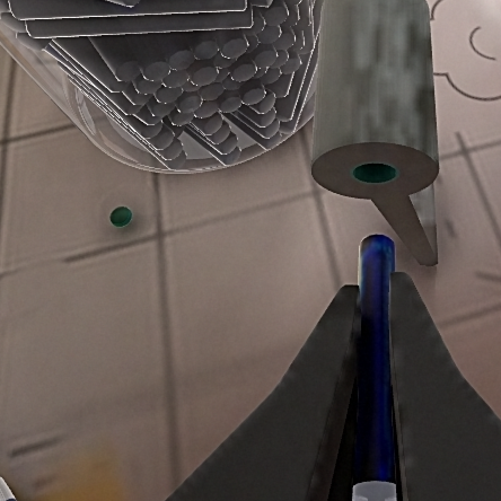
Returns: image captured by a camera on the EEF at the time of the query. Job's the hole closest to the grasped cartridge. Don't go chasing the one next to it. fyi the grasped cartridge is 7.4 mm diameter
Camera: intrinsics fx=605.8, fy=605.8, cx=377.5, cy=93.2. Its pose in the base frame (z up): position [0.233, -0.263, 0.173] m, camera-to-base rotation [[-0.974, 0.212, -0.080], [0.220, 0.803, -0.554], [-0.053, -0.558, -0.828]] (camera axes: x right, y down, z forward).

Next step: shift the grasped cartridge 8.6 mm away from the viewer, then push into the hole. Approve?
No. That move goes the wrong way. Swing the grasped cartridge's rear end 14° away from the viewer, pivoting on its leading end. Shift the grasped cartridge 8.6 mm toward the viewer. Then slide it straight in.
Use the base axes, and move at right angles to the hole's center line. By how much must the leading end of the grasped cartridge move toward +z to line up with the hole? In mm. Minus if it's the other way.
+8.6
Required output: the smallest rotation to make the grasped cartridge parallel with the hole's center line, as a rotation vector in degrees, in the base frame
[-14, 3, -1]
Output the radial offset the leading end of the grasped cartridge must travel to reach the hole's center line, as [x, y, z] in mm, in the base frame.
[0.0, 0.0, 8.6]
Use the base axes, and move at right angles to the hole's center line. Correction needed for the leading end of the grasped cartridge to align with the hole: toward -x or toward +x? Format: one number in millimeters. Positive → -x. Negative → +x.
0.0
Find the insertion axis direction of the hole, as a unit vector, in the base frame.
[-0.22, -0.98, 0.00]
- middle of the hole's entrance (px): x=374, y=173
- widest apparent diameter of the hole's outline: 44 px
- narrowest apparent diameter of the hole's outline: 20 px
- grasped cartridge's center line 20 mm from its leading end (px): x=376, y=336
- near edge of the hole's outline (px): x=374, y=163
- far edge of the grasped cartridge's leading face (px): x=377, y=253
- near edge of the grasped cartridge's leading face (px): x=377, y=232
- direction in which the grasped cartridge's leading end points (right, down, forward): [0.00, -0.66, 0.75]
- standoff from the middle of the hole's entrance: 11.7 mm
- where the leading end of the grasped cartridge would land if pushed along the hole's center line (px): x=377, y=191
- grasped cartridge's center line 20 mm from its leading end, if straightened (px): x=377, y=346
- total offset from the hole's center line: 8.6 mm
